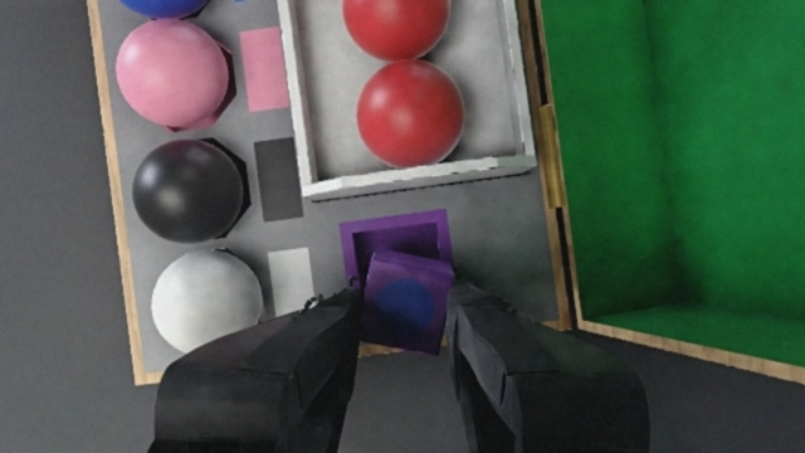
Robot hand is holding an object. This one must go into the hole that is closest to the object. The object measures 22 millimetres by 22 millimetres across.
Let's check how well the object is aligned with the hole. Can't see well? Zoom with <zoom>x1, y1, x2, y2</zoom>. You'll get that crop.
<zoom>300, 190, 540, 430</zoom>
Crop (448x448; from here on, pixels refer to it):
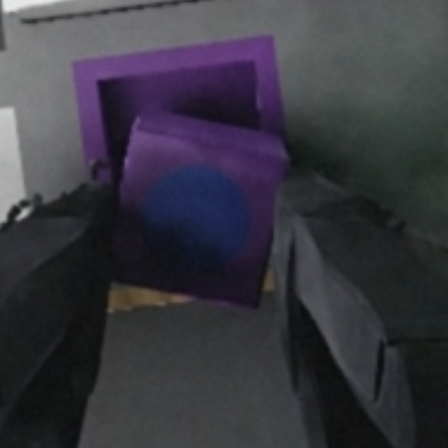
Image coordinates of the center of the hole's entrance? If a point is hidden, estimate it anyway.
(185, 148)
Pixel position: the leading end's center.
(197, 189)
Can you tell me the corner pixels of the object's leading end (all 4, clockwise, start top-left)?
(141, 106), (281, 135), (252, 271), (114, 243)
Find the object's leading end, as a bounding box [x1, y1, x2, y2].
[114, 106, 281, 271]
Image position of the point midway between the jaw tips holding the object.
(199, 180)
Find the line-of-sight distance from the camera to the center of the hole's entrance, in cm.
18.2 cm
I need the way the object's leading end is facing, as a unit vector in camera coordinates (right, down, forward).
[0.02, -0.09, 1.00]
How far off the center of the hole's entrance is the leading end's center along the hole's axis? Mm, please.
Unclear from nearly end-on: about 0 to 5 mm. A look from the side would settle it.
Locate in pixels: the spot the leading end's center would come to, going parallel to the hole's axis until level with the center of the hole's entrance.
(197, 188)
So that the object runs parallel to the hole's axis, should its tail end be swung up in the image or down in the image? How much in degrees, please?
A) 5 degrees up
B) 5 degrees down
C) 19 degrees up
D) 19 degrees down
A
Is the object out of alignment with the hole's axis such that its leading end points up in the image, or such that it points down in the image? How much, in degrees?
up, 5 degrees
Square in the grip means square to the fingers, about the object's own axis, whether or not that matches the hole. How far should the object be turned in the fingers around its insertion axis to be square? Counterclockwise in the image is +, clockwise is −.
11°
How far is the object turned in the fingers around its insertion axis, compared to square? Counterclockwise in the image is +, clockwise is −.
-11°
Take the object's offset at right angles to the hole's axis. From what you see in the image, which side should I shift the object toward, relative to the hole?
The left
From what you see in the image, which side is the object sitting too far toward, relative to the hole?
The right
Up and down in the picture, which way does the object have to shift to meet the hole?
Up
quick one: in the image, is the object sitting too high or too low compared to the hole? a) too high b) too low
b
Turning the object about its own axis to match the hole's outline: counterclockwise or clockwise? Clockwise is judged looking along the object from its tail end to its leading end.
counterclockwise
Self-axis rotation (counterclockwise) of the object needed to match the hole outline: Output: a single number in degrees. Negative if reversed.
+18
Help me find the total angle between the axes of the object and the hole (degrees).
5 degrees
